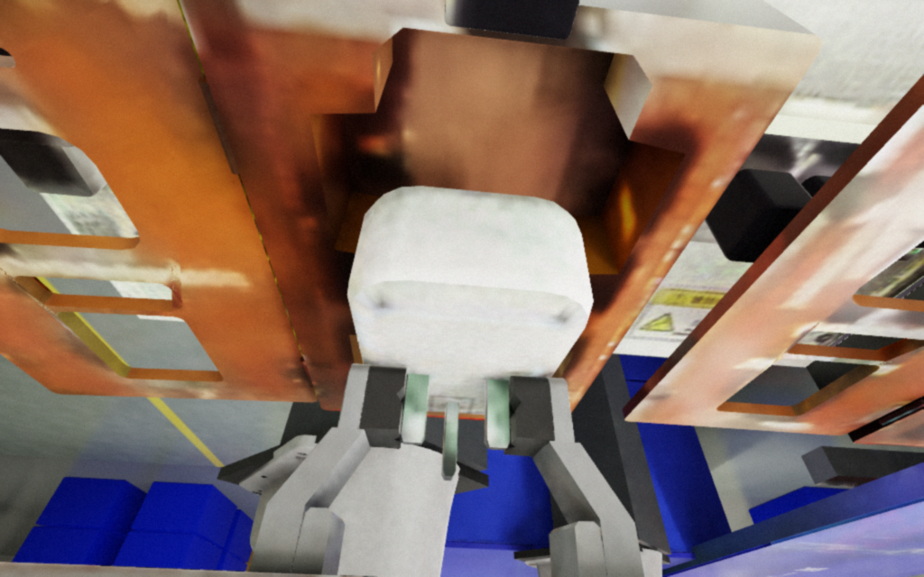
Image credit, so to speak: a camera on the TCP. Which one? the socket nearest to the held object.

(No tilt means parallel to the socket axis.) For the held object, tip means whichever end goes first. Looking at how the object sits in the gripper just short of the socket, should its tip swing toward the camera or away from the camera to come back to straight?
Its tip should swing 6° away from the camera.
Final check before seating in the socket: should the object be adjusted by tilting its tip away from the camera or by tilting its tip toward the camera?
It should be adjusted by tilting its tip 6° away from the camera.
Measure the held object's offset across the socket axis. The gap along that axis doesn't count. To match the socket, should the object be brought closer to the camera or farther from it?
Closer
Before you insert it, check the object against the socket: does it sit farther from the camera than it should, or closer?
Farther
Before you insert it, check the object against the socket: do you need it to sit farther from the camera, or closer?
Closer
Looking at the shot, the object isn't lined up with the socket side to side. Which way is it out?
Left
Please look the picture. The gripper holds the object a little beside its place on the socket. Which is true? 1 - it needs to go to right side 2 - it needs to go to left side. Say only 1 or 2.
1
